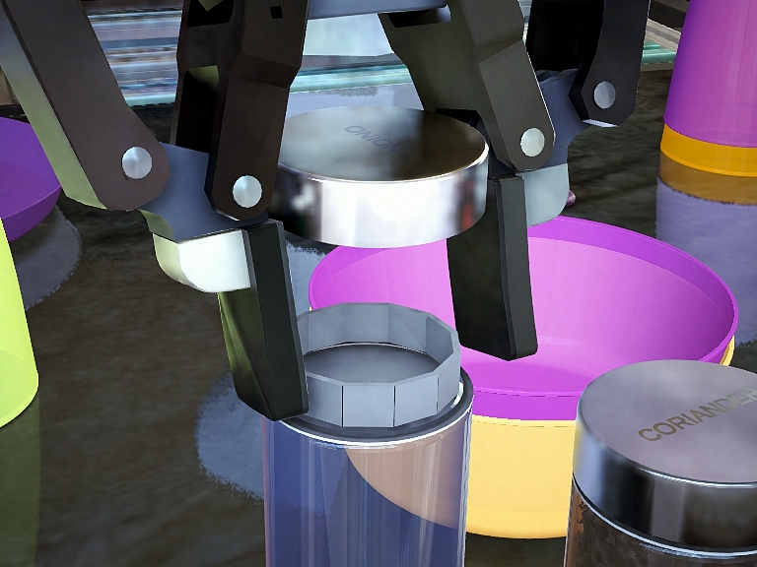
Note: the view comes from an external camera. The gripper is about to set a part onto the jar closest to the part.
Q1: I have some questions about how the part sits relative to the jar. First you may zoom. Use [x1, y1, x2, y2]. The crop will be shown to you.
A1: [150, 100, 570, 520]
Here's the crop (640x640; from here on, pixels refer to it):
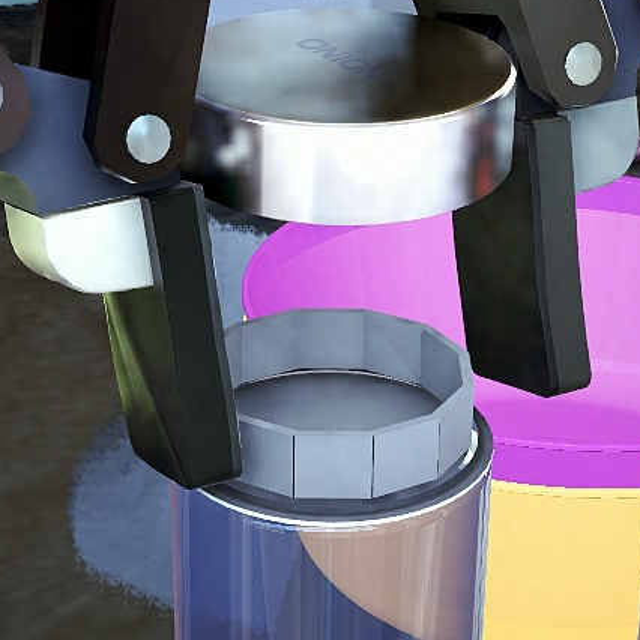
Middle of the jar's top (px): (332,368)
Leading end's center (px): (339,154)
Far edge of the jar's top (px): (333,306)
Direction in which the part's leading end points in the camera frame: [-0.02, 0.90, 0.44]
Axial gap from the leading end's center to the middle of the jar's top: 28.5 mm
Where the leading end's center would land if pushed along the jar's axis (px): (337,355)
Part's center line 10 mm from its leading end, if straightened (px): (340,79)
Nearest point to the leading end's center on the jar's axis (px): (334,164)
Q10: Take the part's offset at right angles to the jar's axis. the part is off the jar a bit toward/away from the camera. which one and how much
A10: away, 3.6 mm
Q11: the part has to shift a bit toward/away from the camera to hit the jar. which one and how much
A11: toward, 3.6 mm
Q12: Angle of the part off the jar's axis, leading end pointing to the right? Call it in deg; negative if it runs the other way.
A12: -0.2
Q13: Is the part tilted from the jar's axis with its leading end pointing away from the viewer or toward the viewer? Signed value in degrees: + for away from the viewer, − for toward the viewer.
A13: +1.8
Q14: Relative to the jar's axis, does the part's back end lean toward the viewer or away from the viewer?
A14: Toward
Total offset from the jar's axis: 3.7 mm
